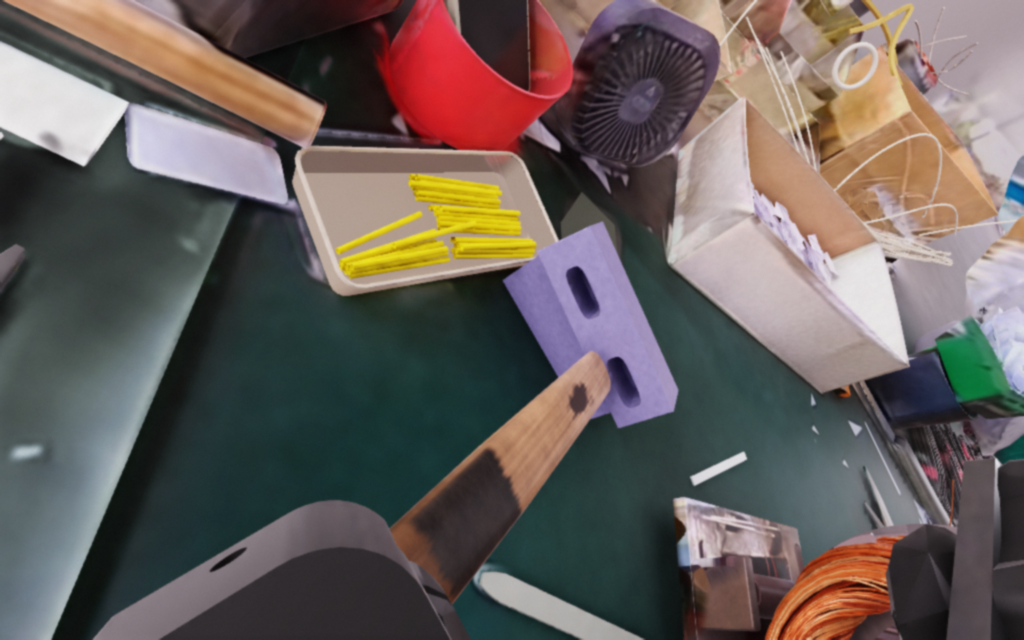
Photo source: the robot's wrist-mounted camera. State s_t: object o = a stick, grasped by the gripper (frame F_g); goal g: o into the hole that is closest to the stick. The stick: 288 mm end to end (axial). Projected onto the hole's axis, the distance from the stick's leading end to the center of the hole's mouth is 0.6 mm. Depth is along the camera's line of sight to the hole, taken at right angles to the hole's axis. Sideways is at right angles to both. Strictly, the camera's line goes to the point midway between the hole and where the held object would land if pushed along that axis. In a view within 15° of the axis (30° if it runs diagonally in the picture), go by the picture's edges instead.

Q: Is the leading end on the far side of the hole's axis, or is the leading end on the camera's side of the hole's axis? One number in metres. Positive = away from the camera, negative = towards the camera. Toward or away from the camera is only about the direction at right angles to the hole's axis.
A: -0.0024
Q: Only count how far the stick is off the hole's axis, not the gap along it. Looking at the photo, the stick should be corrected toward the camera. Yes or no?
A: No
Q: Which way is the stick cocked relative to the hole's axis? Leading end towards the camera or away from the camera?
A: Towards
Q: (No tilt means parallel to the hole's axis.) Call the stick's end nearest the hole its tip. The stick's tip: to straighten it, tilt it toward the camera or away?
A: Away, by 8°.
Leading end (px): [603, 366]
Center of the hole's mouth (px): [623, 382]
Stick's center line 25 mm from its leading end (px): [585, 386]
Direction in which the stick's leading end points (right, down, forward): [0.47, -0.30, 0.83]
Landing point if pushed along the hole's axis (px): [604, 366]
